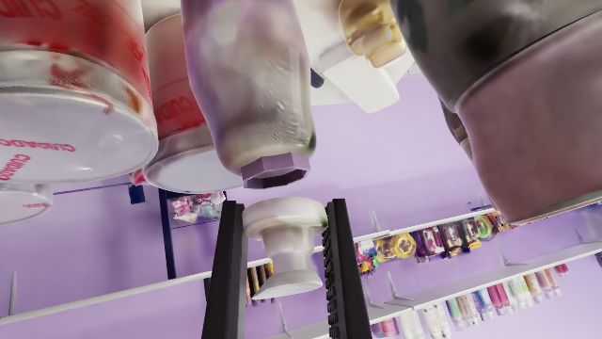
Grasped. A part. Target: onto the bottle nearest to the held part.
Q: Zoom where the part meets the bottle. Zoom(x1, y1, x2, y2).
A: zoom(160, 110, 380, 330)
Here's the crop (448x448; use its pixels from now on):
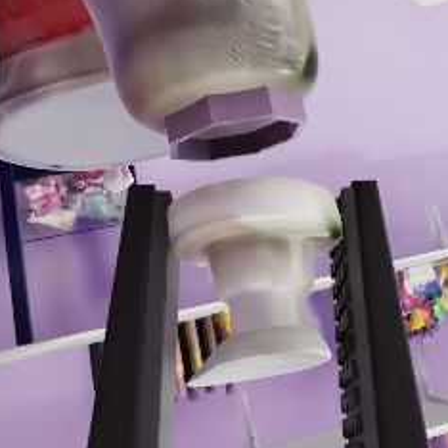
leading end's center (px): [252, 207]
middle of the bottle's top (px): [237, 141]
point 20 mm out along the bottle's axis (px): [260, 250]
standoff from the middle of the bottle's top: 11 mm
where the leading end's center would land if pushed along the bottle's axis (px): [239, 149]
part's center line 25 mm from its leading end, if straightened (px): [281, 346]
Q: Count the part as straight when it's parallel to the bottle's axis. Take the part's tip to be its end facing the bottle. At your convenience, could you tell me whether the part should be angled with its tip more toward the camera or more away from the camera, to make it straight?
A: Toward
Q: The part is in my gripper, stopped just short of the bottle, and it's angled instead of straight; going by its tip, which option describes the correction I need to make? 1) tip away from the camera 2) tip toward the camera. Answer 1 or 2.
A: 2
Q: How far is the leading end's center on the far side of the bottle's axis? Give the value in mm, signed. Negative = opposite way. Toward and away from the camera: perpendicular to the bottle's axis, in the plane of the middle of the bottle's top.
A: 6
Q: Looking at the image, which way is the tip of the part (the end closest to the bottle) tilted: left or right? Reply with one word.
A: right
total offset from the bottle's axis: 6 mm
